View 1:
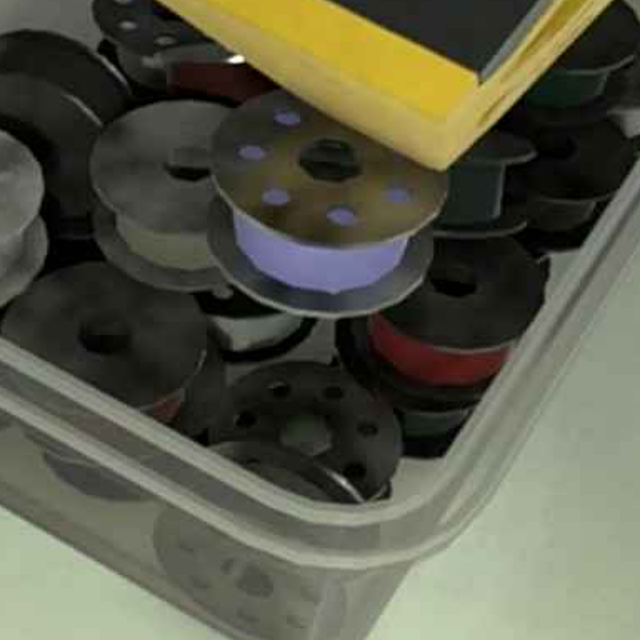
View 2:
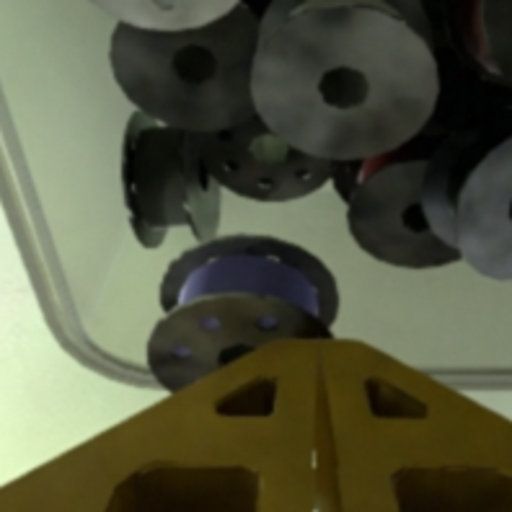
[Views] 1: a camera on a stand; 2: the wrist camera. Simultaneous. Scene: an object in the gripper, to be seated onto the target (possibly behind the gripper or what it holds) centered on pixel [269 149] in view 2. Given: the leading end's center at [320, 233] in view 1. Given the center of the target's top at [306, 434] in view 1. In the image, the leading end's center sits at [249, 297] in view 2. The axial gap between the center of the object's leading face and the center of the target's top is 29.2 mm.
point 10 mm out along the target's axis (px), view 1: [315, 375]
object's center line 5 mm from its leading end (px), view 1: [326, 193]
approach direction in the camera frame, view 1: [-0.12, 0.67, 0.73]
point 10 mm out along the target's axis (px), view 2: [263, 196]
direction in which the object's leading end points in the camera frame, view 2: [0.02, -0.59, 0.80]
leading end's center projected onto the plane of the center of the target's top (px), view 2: [268, 141]
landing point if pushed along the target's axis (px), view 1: [293, 427]
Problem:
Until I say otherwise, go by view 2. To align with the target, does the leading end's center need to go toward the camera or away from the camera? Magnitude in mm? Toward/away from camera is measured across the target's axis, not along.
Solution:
away, 1.6 mm
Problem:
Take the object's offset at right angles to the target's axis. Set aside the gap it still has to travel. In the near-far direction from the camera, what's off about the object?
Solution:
It's too near the camera.
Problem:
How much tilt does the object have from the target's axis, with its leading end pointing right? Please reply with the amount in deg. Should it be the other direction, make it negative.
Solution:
-1
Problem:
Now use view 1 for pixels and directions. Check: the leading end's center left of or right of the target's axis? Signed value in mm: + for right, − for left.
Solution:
-1.5
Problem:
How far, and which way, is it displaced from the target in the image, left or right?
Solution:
1.5 mm left
